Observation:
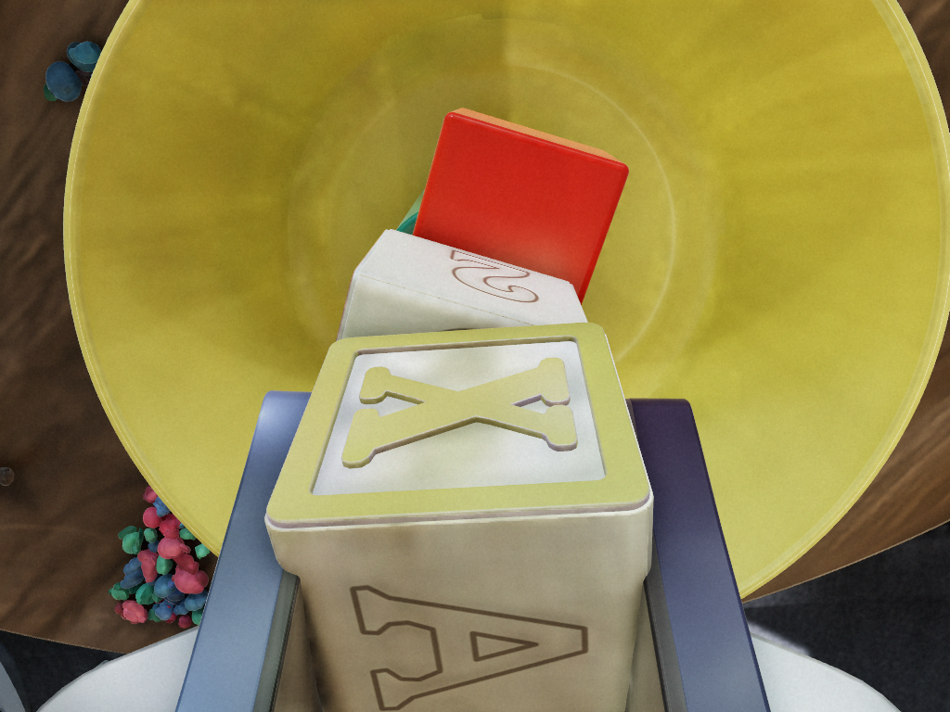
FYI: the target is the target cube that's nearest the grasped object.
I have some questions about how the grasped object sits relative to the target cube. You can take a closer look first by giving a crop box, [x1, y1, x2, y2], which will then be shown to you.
[230, 140, 790, 700]
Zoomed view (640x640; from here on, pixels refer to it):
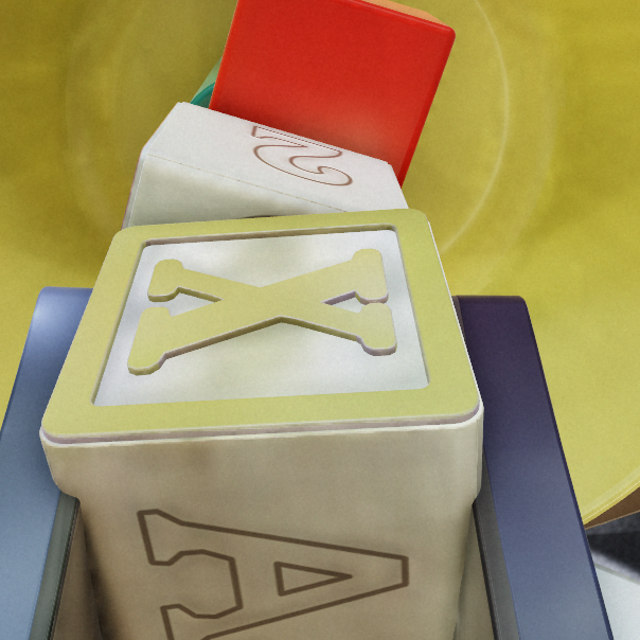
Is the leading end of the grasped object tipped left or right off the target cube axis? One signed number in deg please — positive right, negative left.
-1
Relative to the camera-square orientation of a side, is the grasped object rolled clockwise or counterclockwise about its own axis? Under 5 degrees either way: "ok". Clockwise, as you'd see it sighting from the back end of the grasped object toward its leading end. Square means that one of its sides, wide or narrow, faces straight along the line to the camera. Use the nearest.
counterclockwise
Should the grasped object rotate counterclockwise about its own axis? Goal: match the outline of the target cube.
no
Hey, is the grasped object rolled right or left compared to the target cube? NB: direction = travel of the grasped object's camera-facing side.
left
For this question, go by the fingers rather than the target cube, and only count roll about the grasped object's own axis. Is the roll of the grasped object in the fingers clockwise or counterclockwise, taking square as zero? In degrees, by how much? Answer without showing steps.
counterclockwise, 6 degrees
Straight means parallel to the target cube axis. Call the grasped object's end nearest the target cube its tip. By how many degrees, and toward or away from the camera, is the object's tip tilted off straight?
10 degrees, toward the camera.
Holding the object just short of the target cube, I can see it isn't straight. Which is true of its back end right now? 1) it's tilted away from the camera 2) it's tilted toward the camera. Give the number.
1
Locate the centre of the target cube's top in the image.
[243, 315]
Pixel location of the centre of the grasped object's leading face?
[283, 343]
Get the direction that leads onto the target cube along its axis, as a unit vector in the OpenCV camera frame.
[0.02, -0.34, 0.94]
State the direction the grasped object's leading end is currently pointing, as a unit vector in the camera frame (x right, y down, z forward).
[0.02, -0.50, 0.87]
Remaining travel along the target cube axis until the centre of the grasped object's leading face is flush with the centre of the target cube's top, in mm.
5.9 mm
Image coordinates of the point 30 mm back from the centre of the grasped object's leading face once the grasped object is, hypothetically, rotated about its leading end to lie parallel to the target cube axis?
[276, 534]
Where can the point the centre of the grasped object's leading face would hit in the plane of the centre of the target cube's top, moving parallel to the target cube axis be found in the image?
[284, 319]
